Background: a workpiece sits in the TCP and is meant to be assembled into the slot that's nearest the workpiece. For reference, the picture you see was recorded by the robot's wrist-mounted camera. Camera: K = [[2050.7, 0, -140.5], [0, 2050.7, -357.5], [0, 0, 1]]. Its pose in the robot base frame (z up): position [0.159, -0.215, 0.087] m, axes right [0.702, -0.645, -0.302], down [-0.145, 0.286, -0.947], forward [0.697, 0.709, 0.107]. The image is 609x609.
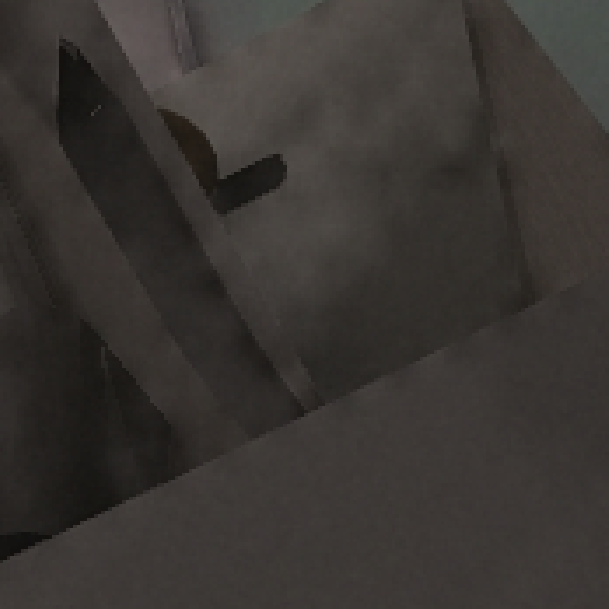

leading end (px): [193, 214]
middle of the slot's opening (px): [221, 196]
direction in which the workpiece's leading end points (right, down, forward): [0.61, 0.79, 0.08]
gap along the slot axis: 0 mm
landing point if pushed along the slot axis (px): [197, 218]
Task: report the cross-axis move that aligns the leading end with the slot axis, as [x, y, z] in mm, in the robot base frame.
[1.4, -1.4, 0.8]
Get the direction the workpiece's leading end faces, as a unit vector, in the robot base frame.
[0.37, -0.11, -0.92]
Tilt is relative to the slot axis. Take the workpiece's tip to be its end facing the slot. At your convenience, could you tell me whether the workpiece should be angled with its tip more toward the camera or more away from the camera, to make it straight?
Away
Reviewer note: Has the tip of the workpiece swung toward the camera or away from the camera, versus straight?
The tip has swung 10.5° toward the camera.
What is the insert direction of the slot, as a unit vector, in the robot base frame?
[0.52, 0.00, -0.86]
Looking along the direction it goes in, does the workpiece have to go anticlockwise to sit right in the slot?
Yes
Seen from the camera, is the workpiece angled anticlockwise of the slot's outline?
No
